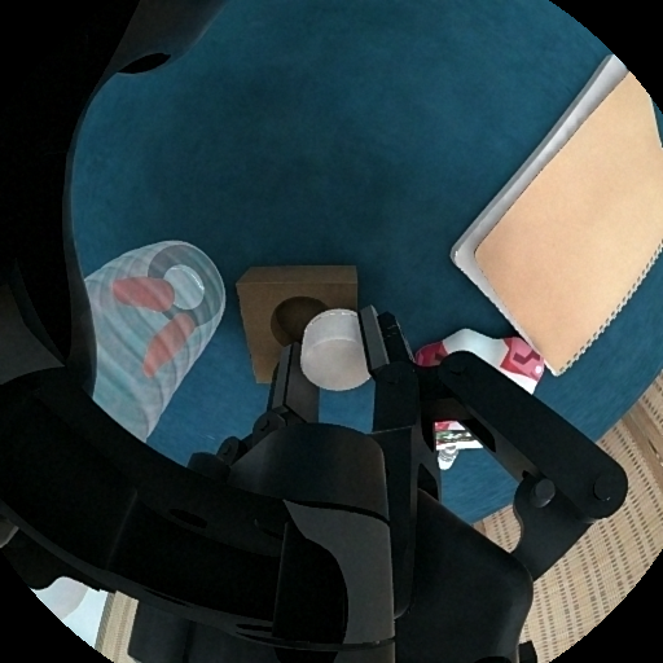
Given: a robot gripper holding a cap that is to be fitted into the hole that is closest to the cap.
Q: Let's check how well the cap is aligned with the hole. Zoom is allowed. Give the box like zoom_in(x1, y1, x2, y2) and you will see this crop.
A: zoom_in(240, 250, 440, 450)
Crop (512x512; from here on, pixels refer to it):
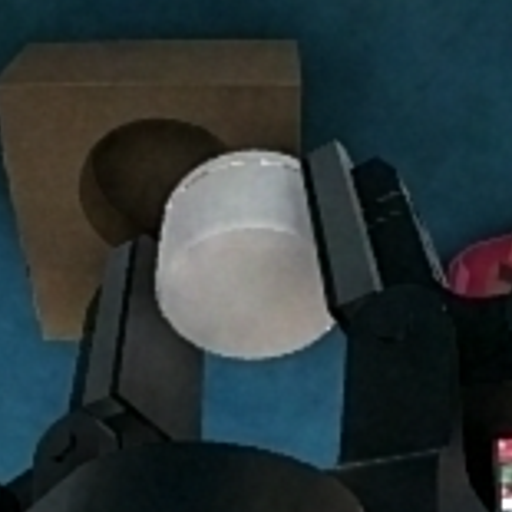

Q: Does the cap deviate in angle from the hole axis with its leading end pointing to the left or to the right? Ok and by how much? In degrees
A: Left, 3.7°

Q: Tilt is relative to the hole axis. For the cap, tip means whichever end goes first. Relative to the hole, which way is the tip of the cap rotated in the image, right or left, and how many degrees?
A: Left, 3.7 degrees

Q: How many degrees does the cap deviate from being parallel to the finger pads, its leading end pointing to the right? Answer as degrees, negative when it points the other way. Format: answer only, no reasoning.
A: 0.5

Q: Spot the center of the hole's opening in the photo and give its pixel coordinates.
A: (163, 196)

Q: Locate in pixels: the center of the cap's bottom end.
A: (251, 223)

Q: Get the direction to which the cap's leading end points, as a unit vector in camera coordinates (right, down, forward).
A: [-0.01, -0.60, 0.80]

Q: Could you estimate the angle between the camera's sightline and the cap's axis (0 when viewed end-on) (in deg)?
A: 38.5°

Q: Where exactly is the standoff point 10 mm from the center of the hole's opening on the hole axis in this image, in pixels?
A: (155, 225)

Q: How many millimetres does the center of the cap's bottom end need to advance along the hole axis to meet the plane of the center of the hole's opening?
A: 5.7 mm

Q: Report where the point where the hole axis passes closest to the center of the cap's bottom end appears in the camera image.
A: (159, 212)

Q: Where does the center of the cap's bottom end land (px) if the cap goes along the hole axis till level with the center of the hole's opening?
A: (252, 207)
